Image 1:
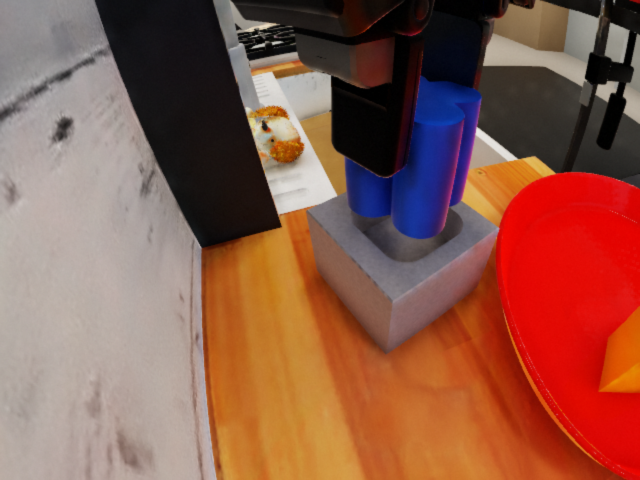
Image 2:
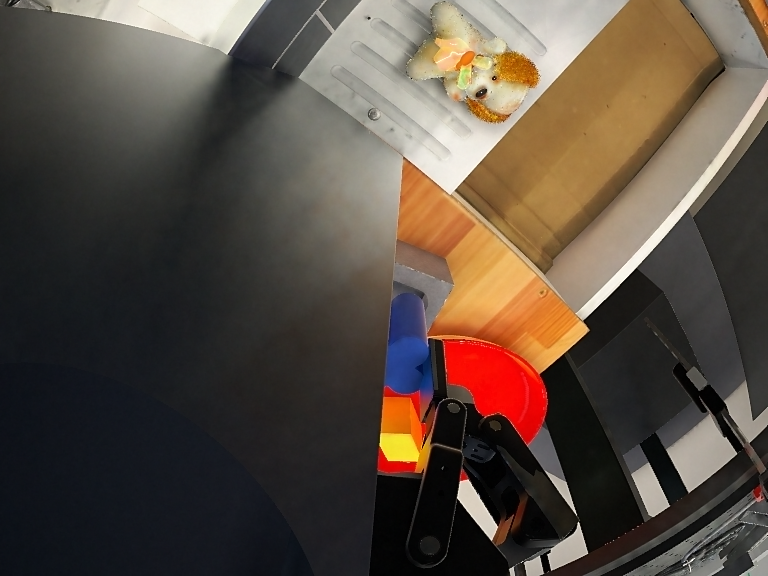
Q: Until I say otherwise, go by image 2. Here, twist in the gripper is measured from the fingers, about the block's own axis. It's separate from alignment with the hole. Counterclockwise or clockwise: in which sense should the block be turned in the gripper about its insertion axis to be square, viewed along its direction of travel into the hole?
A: Clockwise

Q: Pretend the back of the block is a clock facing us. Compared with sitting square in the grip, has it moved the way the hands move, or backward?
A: It has moved backward, 8°.

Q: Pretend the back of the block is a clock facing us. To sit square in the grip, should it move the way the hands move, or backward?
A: It should move the way the hands move, 8°.

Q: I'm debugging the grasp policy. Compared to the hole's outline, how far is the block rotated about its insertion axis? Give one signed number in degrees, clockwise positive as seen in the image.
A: -21°

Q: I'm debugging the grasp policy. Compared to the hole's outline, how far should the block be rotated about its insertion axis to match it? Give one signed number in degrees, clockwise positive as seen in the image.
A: 21°

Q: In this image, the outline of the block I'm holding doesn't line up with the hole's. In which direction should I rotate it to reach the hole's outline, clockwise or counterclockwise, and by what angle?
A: Clockwise, 21°.
